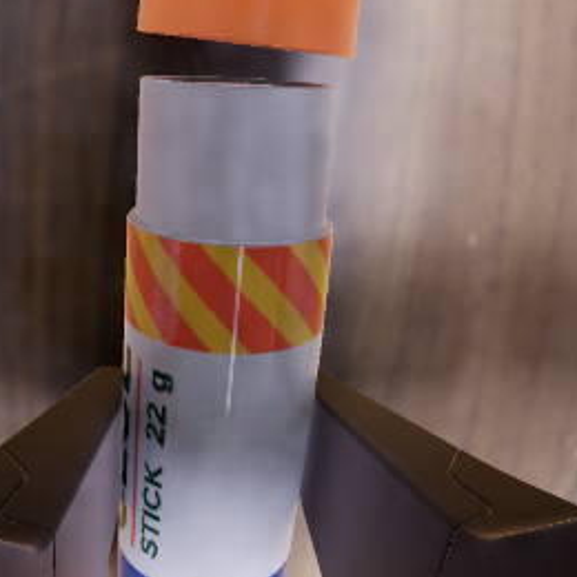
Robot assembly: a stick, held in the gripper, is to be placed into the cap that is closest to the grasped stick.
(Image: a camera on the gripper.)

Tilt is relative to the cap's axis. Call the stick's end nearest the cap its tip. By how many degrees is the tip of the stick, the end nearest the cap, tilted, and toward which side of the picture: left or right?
5° to the left

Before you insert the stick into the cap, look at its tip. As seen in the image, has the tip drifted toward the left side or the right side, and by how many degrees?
The left side, 5 degrees
